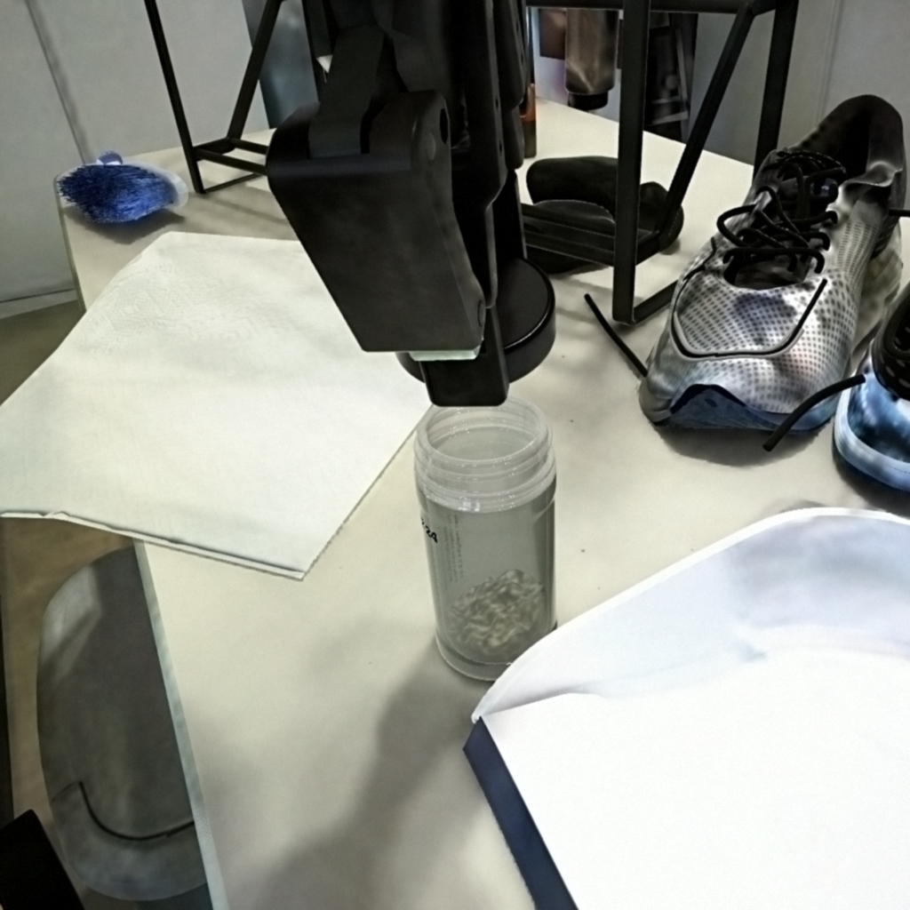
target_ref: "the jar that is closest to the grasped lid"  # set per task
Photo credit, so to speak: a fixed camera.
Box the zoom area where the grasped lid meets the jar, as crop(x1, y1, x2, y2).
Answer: crop(350, 300, 630, 580)
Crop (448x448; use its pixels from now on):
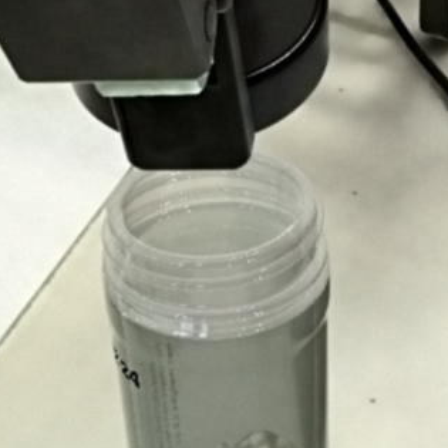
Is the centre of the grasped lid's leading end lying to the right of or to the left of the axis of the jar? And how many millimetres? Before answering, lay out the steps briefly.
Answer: Bottom at (197, 51), jar at (210, 199)
Gap along the axis ≈ 31.7 mm
Pushed straight on, it lands at (207, 189)
Its miss has a component of 1.8 px to the left
Scale that way ≈ 4.91 px/mm
Offset = 1.8 / 4.91 = 0.4 mm
Answer: Left, 0.4 mm
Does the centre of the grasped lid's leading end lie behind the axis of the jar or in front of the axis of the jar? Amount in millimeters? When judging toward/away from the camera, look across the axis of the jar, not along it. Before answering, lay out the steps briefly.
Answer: Bottom at (197, 51), jar at (210, 199)
Gap along the axis ≈ 31.7 mm
Pushed straight on, it lands at (207, 189)
Its miss has a component of 10.1 px away from the viewer
Scale that way ≈ 2.71 px/mm
Offset = 10.1 / 2.71 = 3.7 mm
Answer: Behind, 3.7 mm
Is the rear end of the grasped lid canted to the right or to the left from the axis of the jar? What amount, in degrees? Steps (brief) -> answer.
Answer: Bottom at (197, 51)
10 mm back along its center line: (193, 11)
If it were straight, that would be at (194, 3)
The difference has a component of 1.6 px to the left
At about 5.39 px/mm, that's 1.6 / 5.39 = 0.3 mm
Its rear end leans asin(0.3 / 10) = 2° that way, so its bottom points to the right
Answer: Left, 2°
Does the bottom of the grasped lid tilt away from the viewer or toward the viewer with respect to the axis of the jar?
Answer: Away
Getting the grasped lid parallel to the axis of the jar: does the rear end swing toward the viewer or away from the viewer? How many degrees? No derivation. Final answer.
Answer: Away, 15°
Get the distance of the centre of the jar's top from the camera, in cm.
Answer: 26.1 cm
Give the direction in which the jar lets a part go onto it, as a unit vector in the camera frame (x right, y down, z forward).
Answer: [0.08, 0.81, 0.58]
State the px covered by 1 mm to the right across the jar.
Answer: 4.9
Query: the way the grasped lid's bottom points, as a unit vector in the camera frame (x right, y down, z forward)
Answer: [0.10, 0.62, 0.78]
